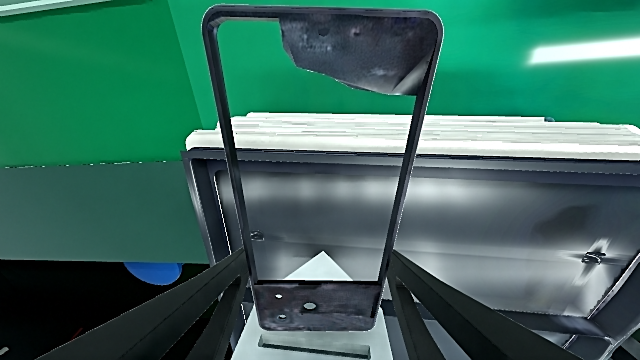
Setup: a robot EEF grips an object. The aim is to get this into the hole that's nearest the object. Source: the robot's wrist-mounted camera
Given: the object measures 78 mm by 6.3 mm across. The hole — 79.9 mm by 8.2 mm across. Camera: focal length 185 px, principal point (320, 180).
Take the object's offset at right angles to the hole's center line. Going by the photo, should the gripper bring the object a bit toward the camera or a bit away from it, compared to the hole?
A bit toward the camera, 2.3 mm.
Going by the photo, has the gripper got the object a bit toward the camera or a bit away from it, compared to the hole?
A bit away from the camera, 2.3 mm.
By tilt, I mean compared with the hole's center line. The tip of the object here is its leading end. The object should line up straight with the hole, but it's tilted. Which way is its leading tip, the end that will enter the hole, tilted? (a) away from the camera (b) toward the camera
a
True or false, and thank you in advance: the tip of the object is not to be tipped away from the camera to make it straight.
True
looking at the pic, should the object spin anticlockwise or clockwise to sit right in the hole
clockwise
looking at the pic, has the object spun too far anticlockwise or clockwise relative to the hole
anticlockwise
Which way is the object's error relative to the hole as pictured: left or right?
Right
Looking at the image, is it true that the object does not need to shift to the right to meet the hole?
Yes
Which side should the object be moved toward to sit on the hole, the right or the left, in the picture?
left
